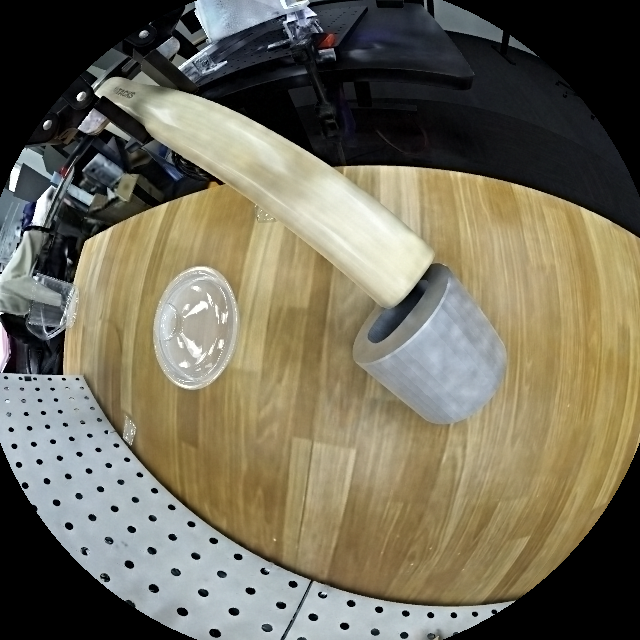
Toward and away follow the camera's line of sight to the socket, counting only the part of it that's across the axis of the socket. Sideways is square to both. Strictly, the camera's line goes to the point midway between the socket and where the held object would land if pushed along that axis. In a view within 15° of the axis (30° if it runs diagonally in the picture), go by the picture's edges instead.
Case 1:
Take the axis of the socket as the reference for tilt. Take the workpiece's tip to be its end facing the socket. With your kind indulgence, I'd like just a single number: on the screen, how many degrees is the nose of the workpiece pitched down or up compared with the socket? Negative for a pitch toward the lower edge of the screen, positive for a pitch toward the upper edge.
+2°
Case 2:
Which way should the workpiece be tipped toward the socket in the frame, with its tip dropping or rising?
dropping
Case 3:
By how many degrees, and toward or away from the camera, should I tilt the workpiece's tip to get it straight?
3 degrees, away from the camera.
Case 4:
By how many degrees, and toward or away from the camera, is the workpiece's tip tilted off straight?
3 degrees, toward the camera.
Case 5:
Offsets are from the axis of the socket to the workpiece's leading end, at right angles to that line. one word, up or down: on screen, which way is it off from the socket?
up
